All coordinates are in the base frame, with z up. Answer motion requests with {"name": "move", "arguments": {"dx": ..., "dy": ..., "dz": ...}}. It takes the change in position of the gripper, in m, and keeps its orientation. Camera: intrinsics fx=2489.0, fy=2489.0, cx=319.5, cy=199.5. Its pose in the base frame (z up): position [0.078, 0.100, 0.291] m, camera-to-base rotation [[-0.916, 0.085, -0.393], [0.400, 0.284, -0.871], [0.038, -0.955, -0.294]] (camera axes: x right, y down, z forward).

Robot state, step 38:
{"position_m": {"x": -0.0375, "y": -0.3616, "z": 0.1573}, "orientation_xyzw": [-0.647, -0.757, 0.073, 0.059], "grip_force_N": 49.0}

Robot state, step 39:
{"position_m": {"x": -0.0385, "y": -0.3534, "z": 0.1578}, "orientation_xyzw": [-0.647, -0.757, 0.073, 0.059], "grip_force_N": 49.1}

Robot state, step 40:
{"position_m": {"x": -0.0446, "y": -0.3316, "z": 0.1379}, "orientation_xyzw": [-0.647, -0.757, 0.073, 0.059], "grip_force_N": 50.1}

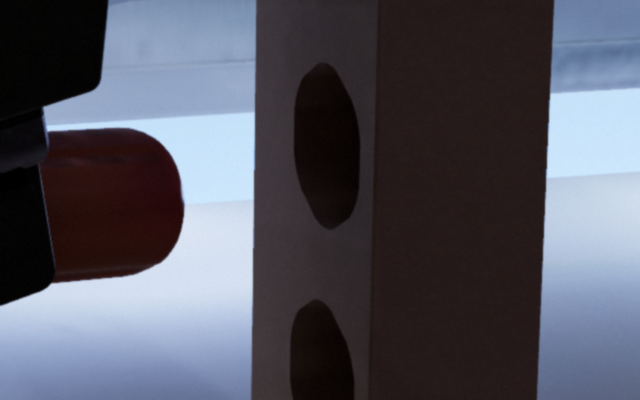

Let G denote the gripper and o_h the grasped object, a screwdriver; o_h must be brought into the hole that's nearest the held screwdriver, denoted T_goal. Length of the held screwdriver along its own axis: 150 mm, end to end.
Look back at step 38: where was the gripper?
{"x": -0.0375, "y": -0.3616, "z": 0.1573}

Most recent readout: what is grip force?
50.1 N

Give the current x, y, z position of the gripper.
{"x": -0.0446, "y": -0.3316, "z": 0.1379}

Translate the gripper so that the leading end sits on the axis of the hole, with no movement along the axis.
{"name": "move", "arguments": {"dx": 0.0000, "dy": -0.0017, "dz": 0.0075}}

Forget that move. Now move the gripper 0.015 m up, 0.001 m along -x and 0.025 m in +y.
{"name": "move", "arguments": {"dx": -0.0010, "dy": 0.0250, "dz": 0.0150}}
